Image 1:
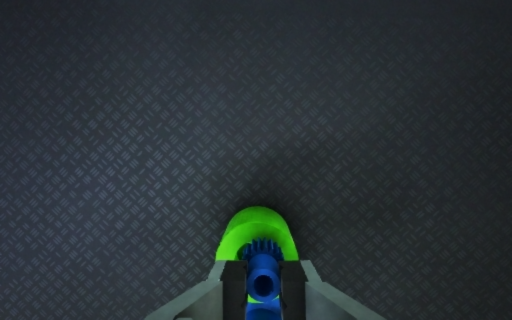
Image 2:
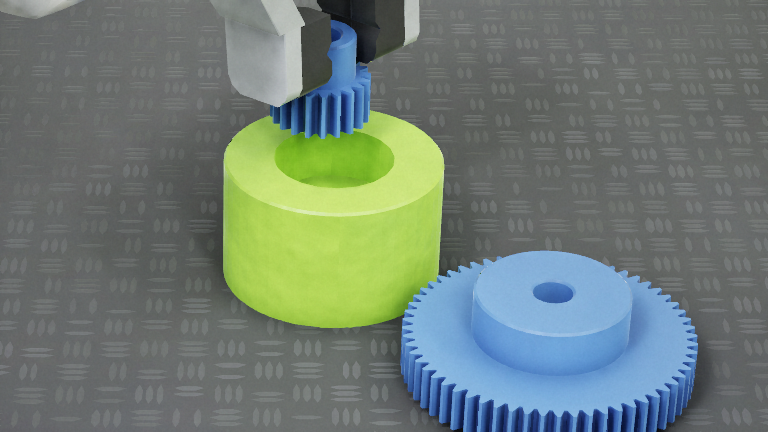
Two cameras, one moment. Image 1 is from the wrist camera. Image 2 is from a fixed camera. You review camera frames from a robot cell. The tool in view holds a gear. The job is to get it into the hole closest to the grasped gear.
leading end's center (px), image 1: (262, 256)
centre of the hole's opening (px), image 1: (256, 263)
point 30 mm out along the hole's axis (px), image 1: (255, 310)
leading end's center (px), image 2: (319, 115)
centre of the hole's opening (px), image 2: (334, 157)
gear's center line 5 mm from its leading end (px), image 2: (320, 95)
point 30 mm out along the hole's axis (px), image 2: (337, 36)
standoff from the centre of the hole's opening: 6.4 mm
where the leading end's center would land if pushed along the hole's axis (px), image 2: (319, 140)
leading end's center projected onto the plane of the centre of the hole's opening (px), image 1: (262, 250)

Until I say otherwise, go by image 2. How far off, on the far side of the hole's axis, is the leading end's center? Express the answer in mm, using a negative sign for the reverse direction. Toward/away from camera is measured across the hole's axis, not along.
+7.8

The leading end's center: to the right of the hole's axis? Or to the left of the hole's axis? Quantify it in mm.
left, 3.5 mm

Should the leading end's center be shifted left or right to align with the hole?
right
